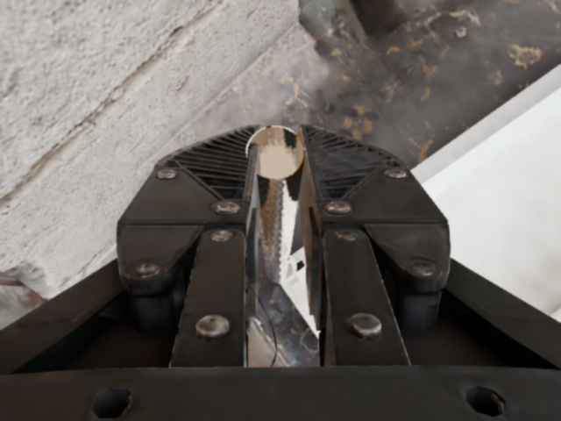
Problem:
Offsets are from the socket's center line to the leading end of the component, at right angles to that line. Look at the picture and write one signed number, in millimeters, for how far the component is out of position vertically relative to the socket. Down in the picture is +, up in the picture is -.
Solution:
+3.9 mm
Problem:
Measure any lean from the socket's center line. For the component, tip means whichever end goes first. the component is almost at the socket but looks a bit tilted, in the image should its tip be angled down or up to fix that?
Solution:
its tip should be angled up.
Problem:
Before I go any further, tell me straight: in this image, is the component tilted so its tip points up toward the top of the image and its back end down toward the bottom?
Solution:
No
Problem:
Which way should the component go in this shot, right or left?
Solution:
It should go right.
